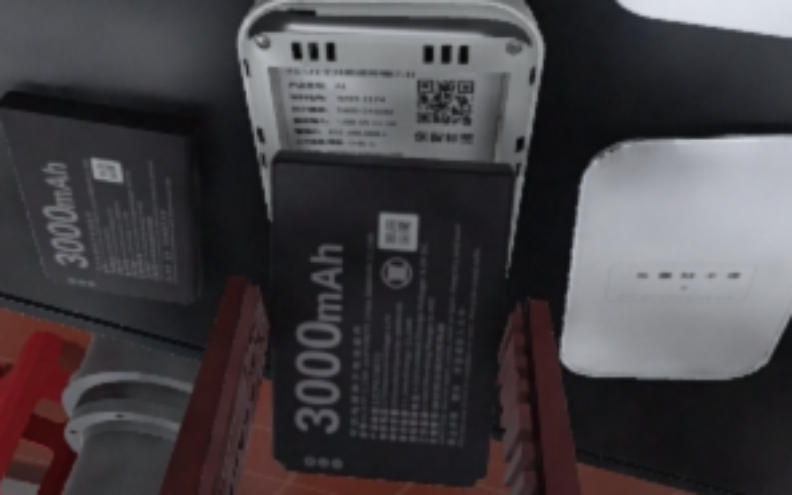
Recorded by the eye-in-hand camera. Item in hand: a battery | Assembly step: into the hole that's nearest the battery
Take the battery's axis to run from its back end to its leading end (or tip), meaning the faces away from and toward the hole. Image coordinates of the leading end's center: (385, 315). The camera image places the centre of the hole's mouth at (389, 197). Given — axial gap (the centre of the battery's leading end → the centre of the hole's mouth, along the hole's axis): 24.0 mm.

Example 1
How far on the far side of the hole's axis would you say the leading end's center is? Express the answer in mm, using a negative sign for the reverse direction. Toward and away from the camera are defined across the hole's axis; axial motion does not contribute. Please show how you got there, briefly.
Leading end at (385, 315), hole at (389, 197)
Gap along the axis ≈ 24.0 mm
Pushed straight in, it lands at (391, 227)
Its miss has a component of 30.1 px further from the camera
Scale that way ≈ 2.7 px/mm
Offset = 30.1 / 2.7 = 11.1 mm
Answer: +11.1
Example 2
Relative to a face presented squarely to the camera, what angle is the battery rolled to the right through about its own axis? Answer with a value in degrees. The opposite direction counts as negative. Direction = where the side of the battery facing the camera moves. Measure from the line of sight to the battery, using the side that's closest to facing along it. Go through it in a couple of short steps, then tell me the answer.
Across its leading end, its midline runs from (276, 307) to (497, 324)
Square to the camera, that would run from (276, 305) to (497, 326)
So it's rolled about 1° to the left
Answer: -1
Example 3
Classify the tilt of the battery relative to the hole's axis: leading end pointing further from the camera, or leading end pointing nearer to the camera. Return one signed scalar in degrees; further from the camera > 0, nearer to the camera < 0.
+23
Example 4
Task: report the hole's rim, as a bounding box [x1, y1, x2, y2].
[265, 64, 512, 297]
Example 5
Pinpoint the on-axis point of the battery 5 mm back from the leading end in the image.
(384, 330)
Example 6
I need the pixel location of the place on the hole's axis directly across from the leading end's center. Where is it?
(382, 285)
